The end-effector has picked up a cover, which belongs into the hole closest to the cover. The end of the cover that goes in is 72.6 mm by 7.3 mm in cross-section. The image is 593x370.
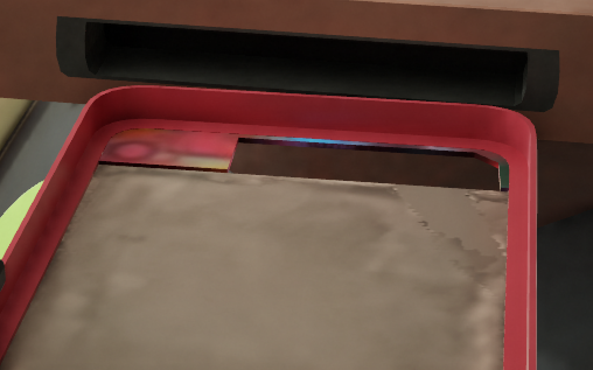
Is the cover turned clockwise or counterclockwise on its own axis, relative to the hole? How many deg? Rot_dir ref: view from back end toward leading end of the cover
counterclockwise, 1°
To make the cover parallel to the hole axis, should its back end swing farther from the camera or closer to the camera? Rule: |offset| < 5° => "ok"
ok
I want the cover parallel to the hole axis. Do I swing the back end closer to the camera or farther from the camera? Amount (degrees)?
0°
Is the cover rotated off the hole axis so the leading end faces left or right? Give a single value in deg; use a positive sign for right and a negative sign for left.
-1
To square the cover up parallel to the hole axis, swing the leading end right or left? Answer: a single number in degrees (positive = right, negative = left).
1
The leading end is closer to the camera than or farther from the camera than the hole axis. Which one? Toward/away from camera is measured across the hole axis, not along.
farther
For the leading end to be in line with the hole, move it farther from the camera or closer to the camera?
closer
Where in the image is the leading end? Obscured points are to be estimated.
(311, 113)
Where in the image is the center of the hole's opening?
(300, 63)
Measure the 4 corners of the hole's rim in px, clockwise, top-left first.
(84, 21), (529, 52), (524, 107), (85, 74)
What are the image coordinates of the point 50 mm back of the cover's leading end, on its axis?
(272, 260)
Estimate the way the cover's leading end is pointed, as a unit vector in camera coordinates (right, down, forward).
[0.19, -0.40, 0.90]
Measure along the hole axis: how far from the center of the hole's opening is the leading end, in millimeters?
10.4 mm
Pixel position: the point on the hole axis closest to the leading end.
(292, 87)
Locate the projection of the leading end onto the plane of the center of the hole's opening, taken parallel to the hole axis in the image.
(319, 89)
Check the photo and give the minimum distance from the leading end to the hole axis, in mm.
5.6 mm
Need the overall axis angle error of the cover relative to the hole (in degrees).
1°
